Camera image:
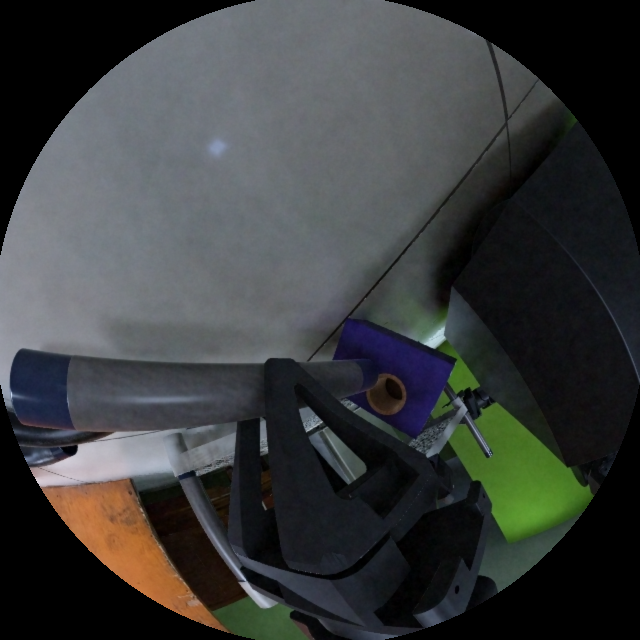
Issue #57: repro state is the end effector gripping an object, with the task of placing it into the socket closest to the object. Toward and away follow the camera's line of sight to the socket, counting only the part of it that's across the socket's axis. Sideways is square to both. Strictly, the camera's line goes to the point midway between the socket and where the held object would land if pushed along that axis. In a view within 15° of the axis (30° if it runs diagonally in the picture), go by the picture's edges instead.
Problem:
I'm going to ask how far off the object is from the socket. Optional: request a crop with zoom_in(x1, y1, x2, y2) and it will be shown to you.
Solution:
zoom_in(300, 290, 450, 440)
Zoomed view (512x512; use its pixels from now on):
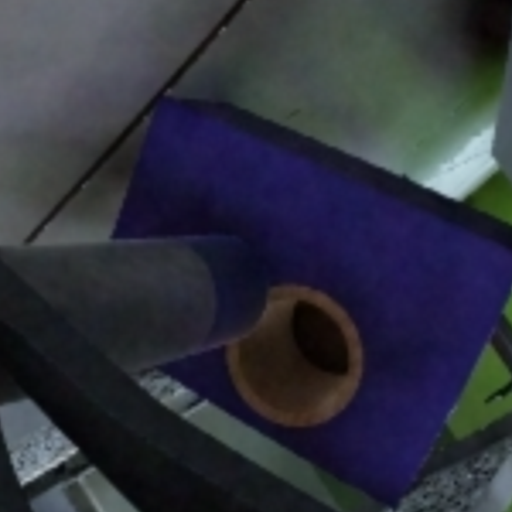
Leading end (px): (219, 289)
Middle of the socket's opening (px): (292, 357)
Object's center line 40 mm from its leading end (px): (105, 309)
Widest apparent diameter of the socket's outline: 117 px
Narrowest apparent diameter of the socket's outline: 108 px
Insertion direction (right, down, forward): [0.62, 0.04, 0.79]
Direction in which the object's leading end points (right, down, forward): [0.66, 0.11, 0.74]
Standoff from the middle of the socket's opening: 20.9 mm
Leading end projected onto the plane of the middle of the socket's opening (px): (258, 274)
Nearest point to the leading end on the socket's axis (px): (256, 380)

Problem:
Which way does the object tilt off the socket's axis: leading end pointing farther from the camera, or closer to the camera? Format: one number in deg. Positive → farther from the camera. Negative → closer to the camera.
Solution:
-1

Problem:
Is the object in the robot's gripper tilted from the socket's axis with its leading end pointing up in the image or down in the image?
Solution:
Down

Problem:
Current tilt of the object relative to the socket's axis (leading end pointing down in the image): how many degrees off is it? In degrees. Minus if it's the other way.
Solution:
5
